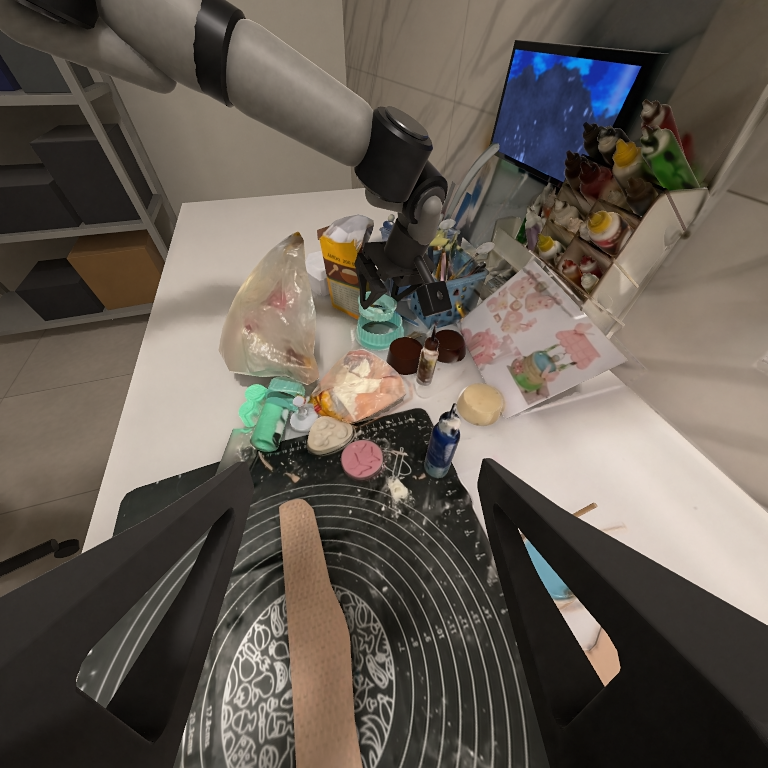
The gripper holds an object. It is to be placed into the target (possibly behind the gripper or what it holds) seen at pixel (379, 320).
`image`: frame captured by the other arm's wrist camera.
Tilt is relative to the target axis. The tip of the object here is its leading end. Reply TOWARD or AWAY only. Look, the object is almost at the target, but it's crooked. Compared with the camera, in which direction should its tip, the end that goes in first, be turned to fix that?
AWAY

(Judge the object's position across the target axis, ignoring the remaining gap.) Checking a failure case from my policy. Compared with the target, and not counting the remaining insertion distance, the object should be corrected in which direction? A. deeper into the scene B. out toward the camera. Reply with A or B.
B

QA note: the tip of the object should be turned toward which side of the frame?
Right

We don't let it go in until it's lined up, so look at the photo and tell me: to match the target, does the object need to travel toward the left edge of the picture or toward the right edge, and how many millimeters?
Toward the right edge, 7.2 mm

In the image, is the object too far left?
Yes

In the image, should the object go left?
No
